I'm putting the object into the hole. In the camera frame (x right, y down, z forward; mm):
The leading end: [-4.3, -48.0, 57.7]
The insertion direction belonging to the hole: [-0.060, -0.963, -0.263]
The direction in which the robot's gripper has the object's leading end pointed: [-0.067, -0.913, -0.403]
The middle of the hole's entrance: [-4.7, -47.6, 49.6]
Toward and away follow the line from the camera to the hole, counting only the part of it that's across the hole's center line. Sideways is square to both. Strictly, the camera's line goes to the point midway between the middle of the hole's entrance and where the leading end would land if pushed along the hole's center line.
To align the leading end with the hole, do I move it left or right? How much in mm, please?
0.6 mm left
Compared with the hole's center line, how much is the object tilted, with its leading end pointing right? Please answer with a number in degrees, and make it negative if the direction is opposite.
-0.8
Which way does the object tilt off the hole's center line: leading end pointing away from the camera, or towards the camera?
Towards
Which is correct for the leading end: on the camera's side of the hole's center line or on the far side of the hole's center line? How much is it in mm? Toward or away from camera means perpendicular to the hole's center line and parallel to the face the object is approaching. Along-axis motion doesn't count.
7.9 mm to the far side
